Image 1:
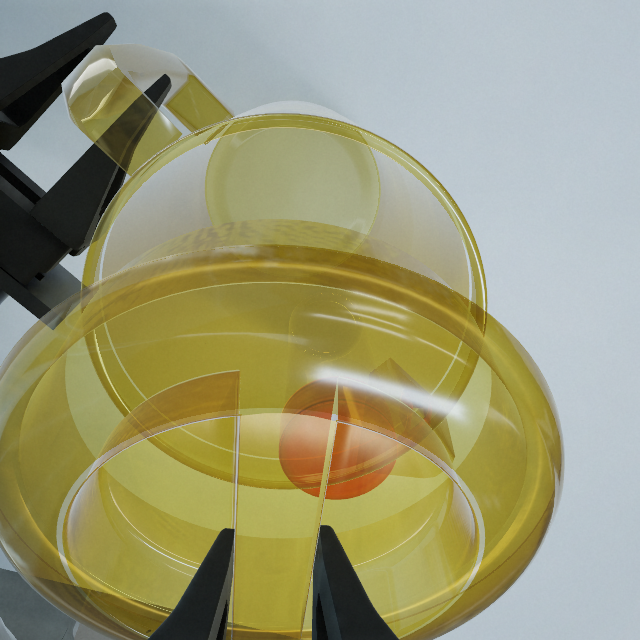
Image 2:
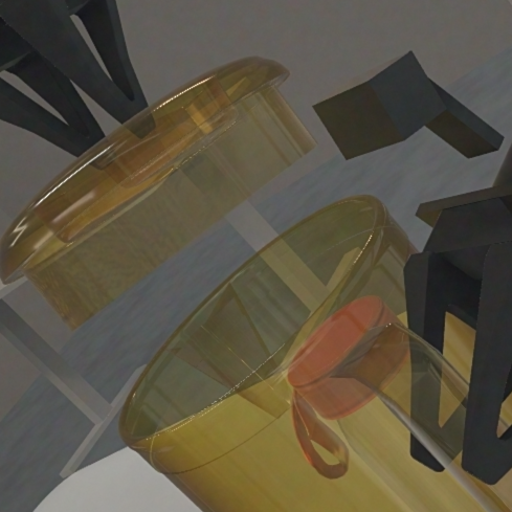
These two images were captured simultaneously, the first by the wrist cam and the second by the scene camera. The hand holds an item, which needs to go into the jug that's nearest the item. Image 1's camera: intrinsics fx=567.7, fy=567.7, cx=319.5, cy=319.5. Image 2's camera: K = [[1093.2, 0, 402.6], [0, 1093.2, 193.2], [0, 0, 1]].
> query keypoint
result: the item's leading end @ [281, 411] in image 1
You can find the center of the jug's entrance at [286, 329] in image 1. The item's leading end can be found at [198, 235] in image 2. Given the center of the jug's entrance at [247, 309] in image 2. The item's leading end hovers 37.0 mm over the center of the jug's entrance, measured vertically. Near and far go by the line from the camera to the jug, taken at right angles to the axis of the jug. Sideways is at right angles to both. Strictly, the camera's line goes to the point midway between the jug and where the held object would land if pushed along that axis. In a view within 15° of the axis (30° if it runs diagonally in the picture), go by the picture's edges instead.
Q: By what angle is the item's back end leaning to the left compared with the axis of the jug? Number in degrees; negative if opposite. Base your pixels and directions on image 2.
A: -5
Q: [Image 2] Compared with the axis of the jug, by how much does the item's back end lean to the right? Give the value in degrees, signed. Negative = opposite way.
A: 5
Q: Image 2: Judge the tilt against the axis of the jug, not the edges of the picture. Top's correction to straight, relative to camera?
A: 10° toward the camera.
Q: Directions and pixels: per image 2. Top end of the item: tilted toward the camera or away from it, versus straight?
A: Away
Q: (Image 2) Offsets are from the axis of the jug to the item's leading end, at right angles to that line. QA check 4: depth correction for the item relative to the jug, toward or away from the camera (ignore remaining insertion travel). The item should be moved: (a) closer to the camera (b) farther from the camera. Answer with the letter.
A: a
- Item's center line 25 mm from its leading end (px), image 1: [278, 473]
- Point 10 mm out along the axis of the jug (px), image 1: [286, 340]
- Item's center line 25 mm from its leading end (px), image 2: [162, 190]
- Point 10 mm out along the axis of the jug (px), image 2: [232, 293]
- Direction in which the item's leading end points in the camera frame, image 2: [0.60, 0.79, 0.09]
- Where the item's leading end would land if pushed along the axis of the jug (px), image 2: [254, 295]
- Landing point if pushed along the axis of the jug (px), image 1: [284, 358]
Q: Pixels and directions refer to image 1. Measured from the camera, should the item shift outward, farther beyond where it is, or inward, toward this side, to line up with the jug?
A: Inward
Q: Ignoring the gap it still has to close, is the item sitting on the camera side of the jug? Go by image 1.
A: No
